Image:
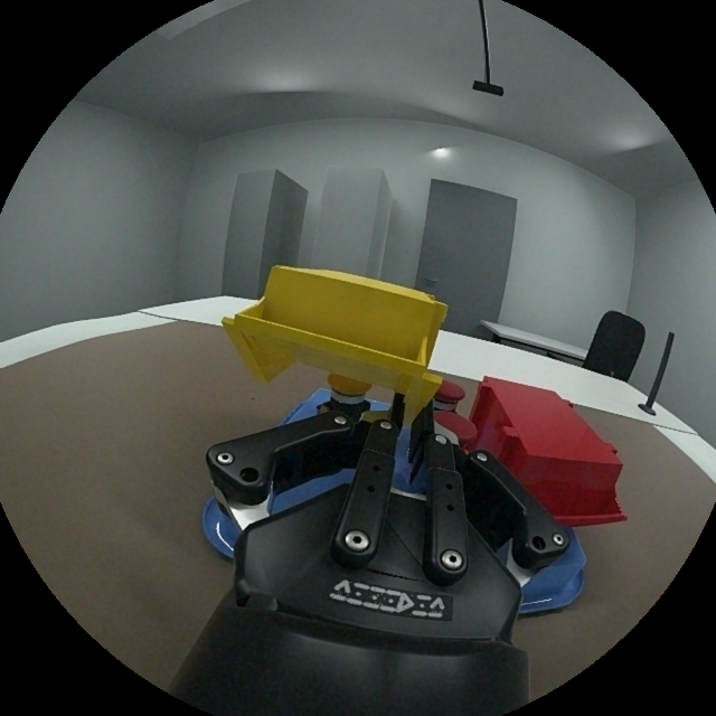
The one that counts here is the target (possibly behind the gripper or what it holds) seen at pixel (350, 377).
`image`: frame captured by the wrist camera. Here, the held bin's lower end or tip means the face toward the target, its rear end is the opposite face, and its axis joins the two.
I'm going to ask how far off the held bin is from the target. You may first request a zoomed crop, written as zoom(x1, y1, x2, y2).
zoom(210, 170, 480, 440)
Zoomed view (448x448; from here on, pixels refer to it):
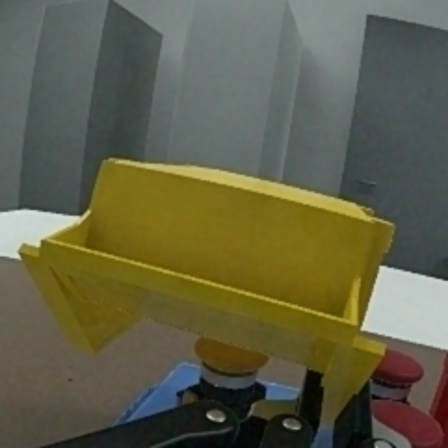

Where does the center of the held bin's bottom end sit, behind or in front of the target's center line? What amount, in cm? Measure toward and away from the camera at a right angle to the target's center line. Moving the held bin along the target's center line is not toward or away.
Unclear from this view: probably between 0.30 cm in front and 0.80 cm behind. I'd look again from closer, or from another side.

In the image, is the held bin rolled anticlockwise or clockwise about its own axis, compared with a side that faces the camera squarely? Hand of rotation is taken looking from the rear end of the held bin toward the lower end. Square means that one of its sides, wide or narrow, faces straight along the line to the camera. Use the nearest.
Clockwise

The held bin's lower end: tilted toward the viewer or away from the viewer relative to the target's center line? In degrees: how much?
1 deg away

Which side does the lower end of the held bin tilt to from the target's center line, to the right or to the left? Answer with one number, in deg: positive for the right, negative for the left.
-4

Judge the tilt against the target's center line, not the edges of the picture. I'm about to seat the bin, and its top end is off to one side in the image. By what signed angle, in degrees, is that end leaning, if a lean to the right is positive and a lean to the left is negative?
4°
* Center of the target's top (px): (232, 343)
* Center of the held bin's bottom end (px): (234, 329)
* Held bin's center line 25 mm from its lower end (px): (245, 285)
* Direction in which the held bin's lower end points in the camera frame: [-0.22, 0.92, 0.32]
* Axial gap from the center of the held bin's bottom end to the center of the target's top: 0.55 cm
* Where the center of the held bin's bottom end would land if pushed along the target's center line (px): (233, 339)
